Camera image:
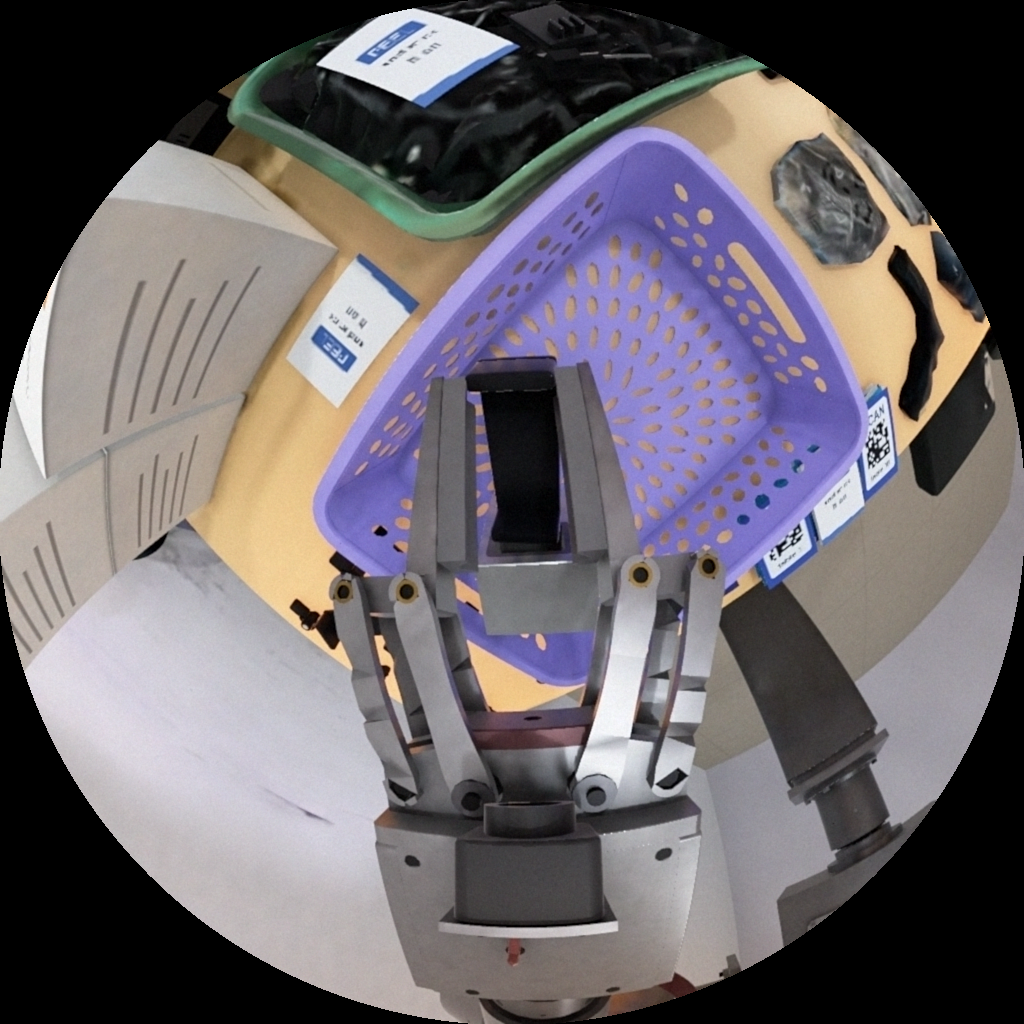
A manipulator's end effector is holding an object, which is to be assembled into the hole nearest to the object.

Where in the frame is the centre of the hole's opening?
(529, 538)

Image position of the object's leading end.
(527, 528)

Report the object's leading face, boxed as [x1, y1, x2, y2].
[491, 512, 560, 546]

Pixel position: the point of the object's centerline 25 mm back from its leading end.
(523, 483)

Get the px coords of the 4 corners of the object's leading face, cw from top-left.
(499, 512), (560, 514), (558, 546), (491, 543)

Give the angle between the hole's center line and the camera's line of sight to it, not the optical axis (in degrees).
59

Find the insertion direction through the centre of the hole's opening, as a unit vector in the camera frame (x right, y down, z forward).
[0.09, 0.89, 0.45]

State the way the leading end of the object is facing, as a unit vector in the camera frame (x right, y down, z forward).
[0.09, 0.77, 0.63]

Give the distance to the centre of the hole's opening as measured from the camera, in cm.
16.0 cm

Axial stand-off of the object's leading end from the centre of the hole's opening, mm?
2.6 mm

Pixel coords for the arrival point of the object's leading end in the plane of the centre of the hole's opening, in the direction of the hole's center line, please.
(527, 533)

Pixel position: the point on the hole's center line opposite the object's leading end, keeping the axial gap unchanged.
(529, 533)

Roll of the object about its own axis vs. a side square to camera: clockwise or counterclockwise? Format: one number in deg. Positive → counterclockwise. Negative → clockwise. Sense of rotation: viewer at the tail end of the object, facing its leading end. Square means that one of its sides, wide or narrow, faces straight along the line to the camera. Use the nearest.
-10

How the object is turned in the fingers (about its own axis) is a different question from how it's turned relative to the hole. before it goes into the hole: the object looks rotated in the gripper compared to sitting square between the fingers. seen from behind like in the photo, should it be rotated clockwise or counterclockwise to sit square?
counterclockwise

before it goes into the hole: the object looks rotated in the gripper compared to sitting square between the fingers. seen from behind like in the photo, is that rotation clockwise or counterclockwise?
clockwise

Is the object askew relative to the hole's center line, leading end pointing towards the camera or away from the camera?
away

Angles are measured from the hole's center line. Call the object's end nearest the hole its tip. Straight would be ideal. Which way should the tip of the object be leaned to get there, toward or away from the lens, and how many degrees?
Toward the lens, 12°

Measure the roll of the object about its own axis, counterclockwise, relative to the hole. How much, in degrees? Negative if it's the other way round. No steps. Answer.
-7

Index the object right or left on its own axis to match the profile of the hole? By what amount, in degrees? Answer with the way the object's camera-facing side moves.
7° right

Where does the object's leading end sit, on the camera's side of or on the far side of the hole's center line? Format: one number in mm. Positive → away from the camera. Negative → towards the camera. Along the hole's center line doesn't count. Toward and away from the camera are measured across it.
4.7

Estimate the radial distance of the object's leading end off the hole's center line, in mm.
4.8
